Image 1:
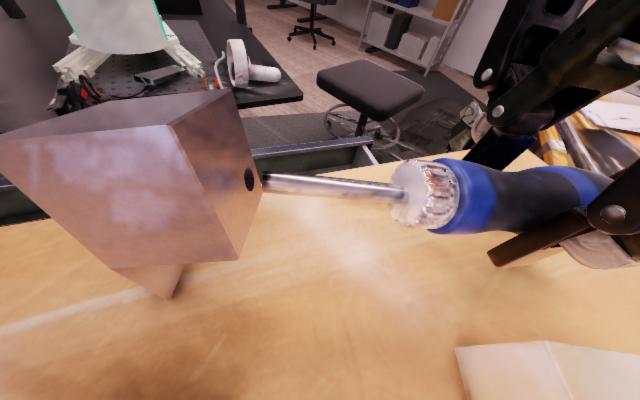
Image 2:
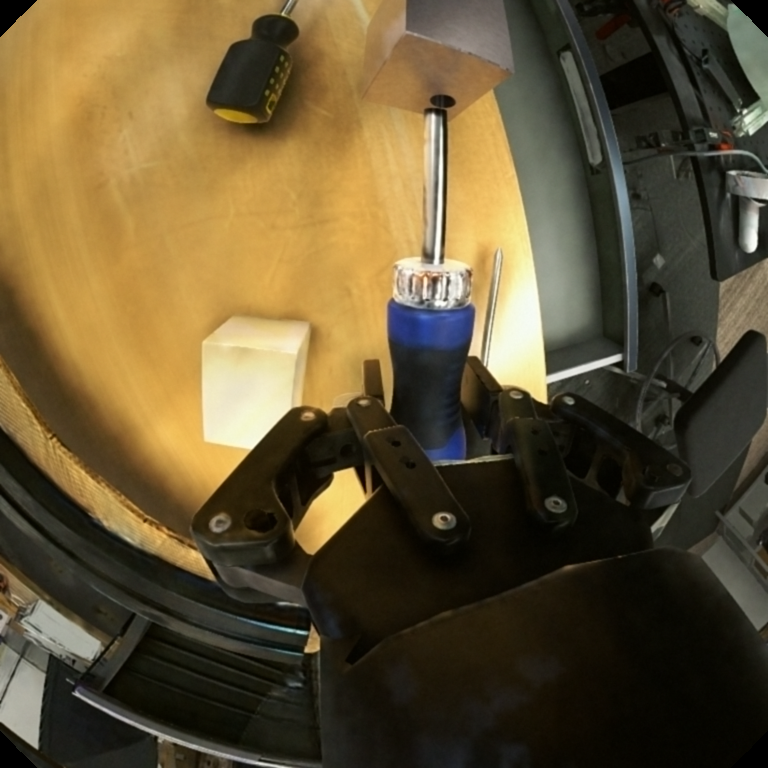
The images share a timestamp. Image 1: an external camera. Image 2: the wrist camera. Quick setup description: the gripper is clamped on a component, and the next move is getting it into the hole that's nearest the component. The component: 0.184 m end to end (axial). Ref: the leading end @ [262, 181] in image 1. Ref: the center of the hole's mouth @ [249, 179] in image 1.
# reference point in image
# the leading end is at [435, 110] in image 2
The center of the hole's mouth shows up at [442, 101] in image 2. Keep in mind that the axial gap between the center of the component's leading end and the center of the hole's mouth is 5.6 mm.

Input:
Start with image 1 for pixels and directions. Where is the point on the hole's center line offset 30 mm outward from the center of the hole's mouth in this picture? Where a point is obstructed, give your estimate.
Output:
[331, 172]
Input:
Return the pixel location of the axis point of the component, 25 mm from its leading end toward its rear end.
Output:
[330, 187]
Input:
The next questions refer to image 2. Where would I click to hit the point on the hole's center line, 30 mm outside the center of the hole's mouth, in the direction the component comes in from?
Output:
[443, 172]
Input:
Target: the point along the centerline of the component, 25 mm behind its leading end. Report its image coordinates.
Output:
[434, 177]
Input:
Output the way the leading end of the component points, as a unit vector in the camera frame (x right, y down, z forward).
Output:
[0.00, -0.87, -0.49]
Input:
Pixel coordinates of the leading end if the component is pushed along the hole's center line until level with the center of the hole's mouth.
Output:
[435, 98]
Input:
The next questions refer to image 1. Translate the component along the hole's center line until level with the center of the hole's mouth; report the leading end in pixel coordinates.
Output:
[246, 182]
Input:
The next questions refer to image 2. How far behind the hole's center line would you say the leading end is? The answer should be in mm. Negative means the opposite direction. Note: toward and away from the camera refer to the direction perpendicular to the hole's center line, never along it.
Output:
-2.0
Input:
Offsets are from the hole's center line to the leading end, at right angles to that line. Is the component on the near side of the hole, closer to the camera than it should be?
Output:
Yes
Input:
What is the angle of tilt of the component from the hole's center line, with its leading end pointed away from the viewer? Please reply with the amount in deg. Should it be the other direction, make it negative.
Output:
-19
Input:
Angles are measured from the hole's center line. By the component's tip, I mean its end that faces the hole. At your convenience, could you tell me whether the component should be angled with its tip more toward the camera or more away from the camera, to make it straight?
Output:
Away
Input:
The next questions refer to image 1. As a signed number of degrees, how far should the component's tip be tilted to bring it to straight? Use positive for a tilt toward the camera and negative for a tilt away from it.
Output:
-16°
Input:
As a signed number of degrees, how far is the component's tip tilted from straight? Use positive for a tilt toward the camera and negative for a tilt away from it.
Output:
+16°
